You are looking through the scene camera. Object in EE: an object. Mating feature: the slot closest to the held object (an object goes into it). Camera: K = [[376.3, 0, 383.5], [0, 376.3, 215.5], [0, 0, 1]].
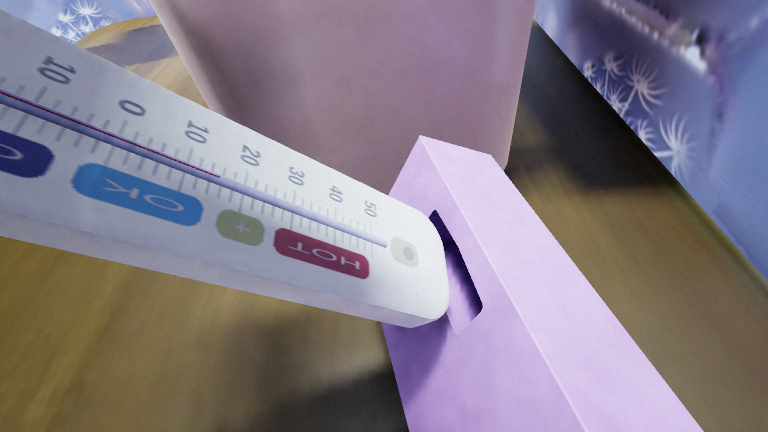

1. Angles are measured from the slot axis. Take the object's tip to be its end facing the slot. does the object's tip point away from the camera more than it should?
yes

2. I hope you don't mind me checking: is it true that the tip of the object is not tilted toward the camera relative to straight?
Yes

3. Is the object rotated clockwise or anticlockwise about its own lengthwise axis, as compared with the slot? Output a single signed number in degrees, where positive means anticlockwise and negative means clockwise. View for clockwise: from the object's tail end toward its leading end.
-17

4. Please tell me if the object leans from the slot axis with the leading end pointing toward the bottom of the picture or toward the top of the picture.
down
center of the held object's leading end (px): (436, 274)
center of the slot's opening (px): (445, 265)
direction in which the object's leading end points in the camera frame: [0.75, 0.33, 0.57]
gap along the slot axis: 2.9 mm
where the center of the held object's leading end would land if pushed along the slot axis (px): (445, 274)
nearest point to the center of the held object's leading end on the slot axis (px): (437, 264)
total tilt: 15 degrees
